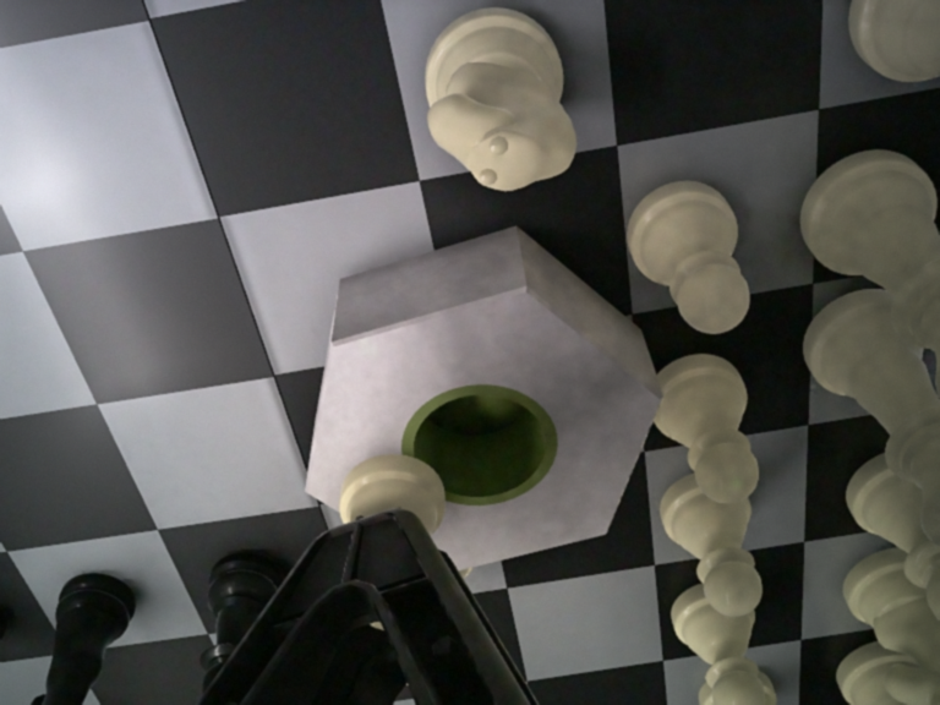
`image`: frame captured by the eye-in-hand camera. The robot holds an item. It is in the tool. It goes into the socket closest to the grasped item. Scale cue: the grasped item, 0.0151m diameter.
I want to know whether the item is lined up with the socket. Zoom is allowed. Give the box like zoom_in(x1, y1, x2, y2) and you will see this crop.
zoom_in(120, 245, 580, 705)
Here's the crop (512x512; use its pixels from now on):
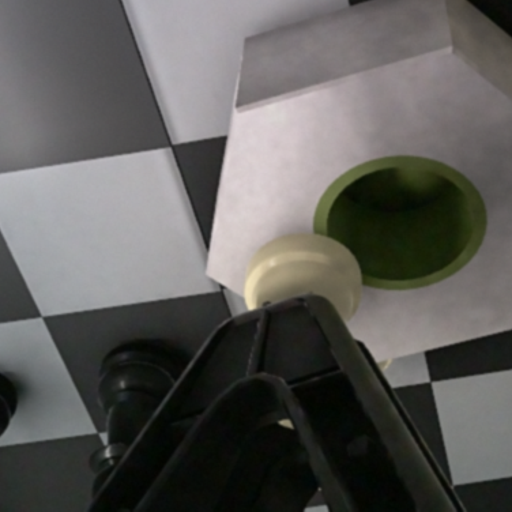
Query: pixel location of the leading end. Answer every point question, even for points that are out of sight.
(303,276)
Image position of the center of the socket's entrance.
(400,225)
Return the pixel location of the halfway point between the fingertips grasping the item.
(294,346)
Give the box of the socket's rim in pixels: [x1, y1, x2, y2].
[326, 166, 473, 280]
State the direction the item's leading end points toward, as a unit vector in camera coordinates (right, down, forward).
[-0.04, -0.56, 0.83]
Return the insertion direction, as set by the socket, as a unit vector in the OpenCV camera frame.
[-0.04, -0.56, 0.83]
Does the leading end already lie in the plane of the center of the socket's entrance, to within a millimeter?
yes
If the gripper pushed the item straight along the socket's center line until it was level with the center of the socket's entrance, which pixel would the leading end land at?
(303,275)
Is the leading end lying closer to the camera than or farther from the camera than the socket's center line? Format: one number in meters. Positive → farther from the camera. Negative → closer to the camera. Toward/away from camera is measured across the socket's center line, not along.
0.0082
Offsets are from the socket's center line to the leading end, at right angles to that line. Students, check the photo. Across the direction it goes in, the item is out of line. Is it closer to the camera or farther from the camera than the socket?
Farther
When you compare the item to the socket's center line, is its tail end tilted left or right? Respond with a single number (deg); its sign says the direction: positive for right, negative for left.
0
